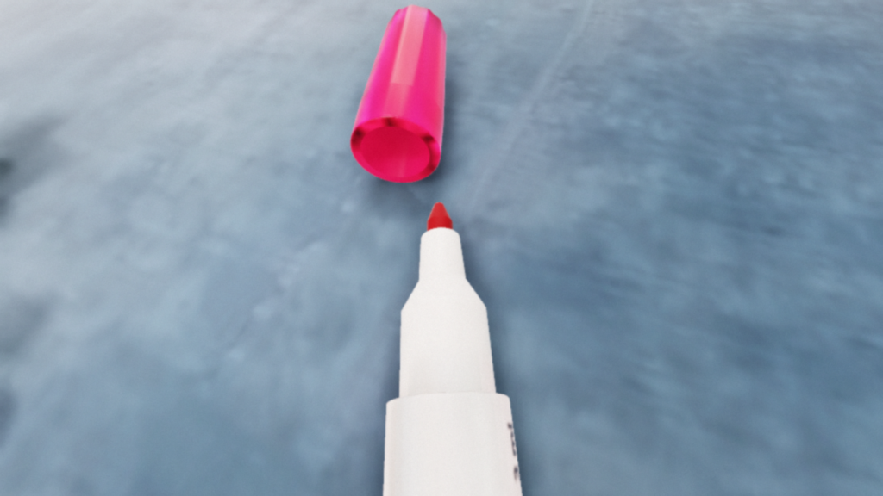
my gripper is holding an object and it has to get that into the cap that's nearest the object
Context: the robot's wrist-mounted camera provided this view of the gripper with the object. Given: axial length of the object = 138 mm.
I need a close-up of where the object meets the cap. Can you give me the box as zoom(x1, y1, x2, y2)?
zoom(250, 50, 570, 370)
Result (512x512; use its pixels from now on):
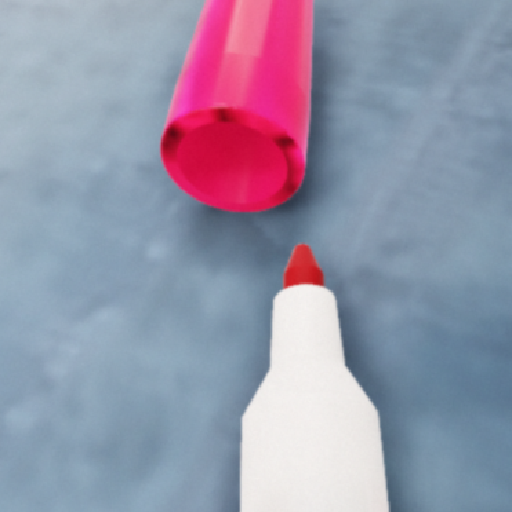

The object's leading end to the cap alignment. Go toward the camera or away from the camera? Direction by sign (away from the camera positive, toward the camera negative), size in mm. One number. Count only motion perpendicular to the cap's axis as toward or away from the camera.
0

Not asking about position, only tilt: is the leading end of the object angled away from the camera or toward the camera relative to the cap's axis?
Away

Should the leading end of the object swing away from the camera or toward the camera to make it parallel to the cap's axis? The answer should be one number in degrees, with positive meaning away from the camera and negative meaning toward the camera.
-2.4

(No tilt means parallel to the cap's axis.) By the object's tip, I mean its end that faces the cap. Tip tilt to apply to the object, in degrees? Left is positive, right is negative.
-5.9°

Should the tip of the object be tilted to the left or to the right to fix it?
The tip should be tilted to the right.

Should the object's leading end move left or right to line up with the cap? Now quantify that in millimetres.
Left, 9 mm

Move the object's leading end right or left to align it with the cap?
Left

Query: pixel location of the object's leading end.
(302, 247)

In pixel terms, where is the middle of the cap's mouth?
(232, 166)

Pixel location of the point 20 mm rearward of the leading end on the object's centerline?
(310, 420)

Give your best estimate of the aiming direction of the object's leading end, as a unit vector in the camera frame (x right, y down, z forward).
[-0.04, -0.85, 0.52]

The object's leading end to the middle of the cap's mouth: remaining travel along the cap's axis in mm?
10 mm

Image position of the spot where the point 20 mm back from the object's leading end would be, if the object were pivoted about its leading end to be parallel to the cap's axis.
(286, 421)

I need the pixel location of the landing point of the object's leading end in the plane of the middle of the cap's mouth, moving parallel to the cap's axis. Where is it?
(307, 180)
